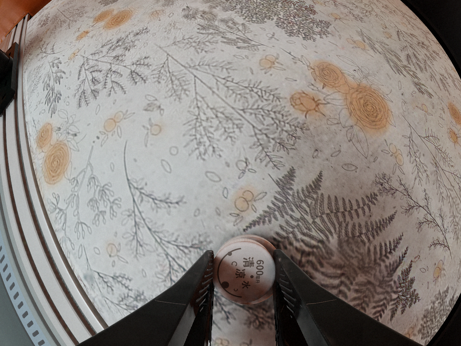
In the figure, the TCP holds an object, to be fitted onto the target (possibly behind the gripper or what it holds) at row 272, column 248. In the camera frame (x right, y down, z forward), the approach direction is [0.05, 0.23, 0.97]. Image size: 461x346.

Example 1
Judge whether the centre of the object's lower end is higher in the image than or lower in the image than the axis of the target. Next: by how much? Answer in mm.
Higher, 4.1 mm

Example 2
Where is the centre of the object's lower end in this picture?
[243, 267]

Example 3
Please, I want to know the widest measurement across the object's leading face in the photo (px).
59 px

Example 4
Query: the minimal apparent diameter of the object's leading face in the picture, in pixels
55 px

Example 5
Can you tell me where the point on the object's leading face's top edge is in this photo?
[243, 238]

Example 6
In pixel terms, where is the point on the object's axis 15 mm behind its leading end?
[243, 273]

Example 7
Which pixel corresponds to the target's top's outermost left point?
[211, 271]

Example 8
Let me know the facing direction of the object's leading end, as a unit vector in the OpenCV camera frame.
[0.04, 0.26, 0.96]

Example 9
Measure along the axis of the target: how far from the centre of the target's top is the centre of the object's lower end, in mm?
Can't tell exactly when looking along the axis: roughly 2 to 15 mm. A side view would help.

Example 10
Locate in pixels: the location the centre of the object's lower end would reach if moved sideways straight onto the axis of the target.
[248, 274]

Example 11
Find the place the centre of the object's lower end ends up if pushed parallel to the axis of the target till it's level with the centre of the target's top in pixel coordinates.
[243, 265]

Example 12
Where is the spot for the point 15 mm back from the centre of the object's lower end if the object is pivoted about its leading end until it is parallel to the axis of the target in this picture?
[243, 274]
